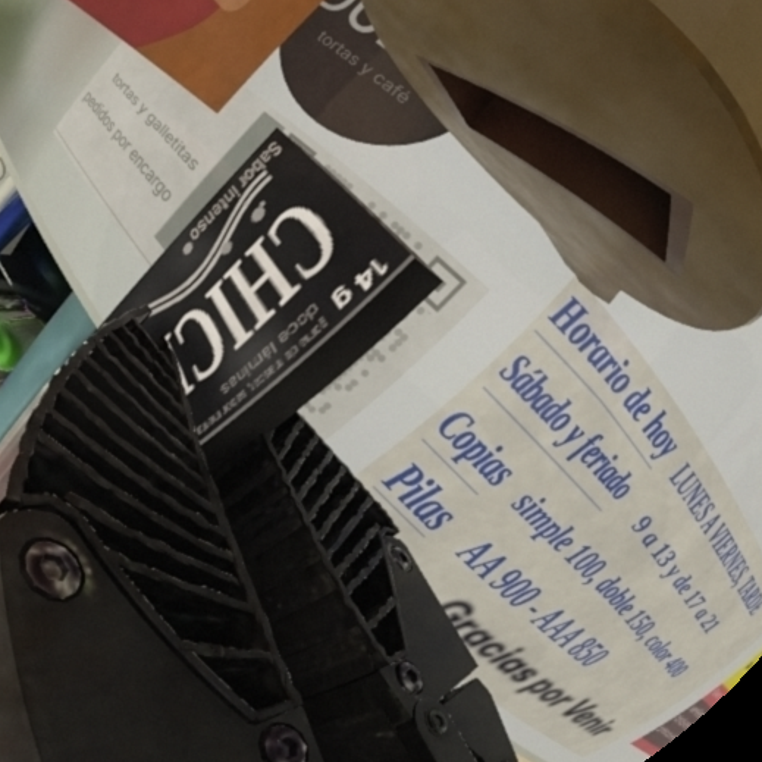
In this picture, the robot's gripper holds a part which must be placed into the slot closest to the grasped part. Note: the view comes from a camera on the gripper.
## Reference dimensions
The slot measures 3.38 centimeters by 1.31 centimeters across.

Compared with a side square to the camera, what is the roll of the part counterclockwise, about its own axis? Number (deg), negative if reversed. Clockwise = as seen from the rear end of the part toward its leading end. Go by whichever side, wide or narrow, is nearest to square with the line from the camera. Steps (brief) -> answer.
Across its leading end, its midline runs from (302, 139) to (432, 268)
Square to the camera, that would run from (279, 118) to (436, 273)
So it's rolled about 36° counterclockwise
=> 36

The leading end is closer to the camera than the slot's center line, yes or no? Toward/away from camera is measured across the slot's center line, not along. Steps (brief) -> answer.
Leading end at (358, 194), slot at (544, 149)
Gap along the axis ≈ 18.3 mm
Pushed straight in, it lands at (442, 106)
Its miss has a component of 39.9 px farther from the camera
Scale that way ≈ 2.27 px/mm
Offset = 39.9 / 2.27 = 17.6 mm
=> no

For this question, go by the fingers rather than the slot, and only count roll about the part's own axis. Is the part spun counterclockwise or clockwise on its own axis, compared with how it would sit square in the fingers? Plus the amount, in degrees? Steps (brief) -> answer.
Across its leading end, its midline runs from (302, 139) to (432, 268)
Square in the fingers, that would run from (314, 151) to (422, 257)
So it's rolled about 13° clockwise
=> 13 deg clockwise

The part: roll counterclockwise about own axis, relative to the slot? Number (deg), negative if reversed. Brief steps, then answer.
Across its leading end, its midline runs from (302, 139) to (432, 268)
Matched to the slot, that would run from (312, 149) to (423, 259)
So it's rolled about 11° clockwise
=> -11

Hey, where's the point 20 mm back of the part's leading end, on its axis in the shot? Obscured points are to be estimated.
(265, 288)

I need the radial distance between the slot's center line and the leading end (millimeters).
22.0
